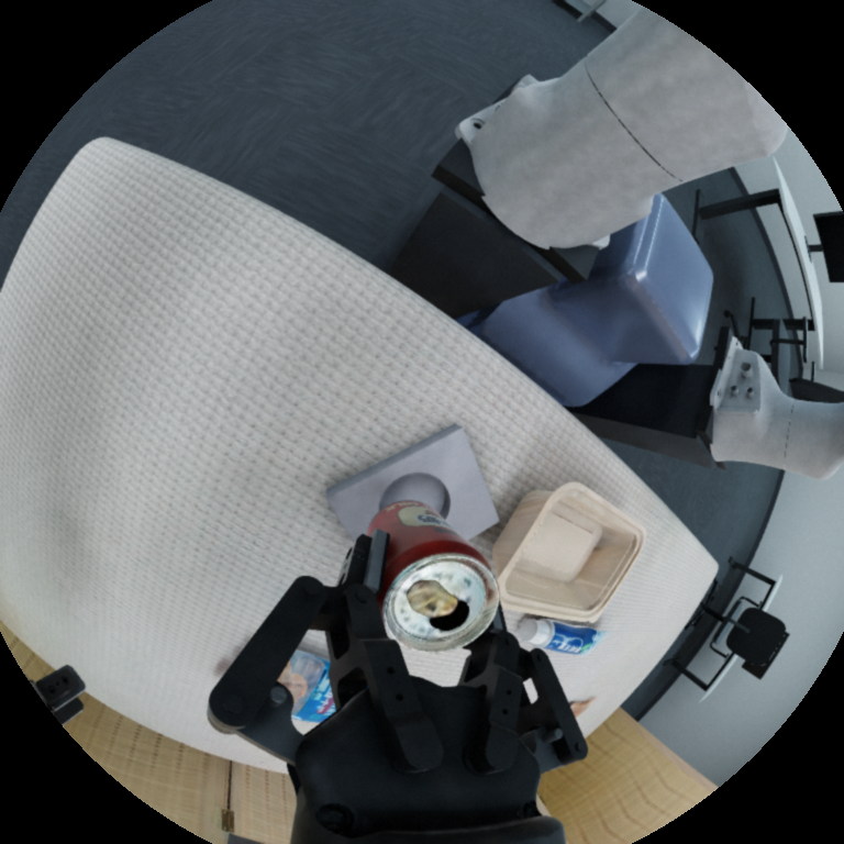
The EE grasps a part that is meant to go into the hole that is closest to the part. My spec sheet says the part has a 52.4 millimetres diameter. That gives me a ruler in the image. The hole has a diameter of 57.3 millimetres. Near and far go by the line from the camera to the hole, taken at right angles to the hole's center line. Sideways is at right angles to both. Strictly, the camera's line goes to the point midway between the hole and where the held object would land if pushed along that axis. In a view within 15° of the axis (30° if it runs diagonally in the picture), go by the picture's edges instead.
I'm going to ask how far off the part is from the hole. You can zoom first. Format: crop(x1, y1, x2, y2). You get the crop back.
crop(180, 370, 490, 680)
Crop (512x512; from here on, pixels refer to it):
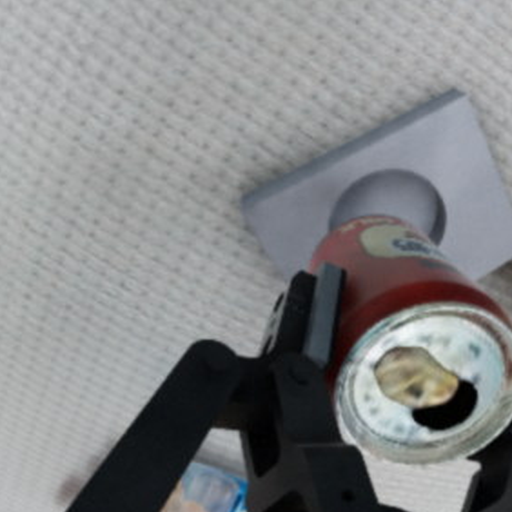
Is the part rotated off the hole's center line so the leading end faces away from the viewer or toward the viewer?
away
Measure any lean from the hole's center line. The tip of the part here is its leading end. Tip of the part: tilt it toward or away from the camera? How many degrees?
Toward, 10°
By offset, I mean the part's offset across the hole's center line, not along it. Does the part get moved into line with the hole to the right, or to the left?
right
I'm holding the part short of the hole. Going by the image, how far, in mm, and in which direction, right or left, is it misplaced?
16 mm, left
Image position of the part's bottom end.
[374, 278]
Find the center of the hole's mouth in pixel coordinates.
[388, 226]
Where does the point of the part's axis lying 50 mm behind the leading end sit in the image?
[402, 331]
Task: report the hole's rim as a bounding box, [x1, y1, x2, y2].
[328, 168, 446, 279]
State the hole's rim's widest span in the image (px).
122 px
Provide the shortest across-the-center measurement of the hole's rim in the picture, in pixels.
107 px
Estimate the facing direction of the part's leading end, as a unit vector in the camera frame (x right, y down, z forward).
[-0.21, 0.01, 0.98]
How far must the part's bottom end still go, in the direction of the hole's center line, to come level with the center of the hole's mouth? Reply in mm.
44 mm
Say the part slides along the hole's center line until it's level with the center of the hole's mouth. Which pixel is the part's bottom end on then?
[352, 233]
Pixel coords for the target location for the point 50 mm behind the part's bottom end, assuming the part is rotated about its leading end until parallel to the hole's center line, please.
[411, 353]
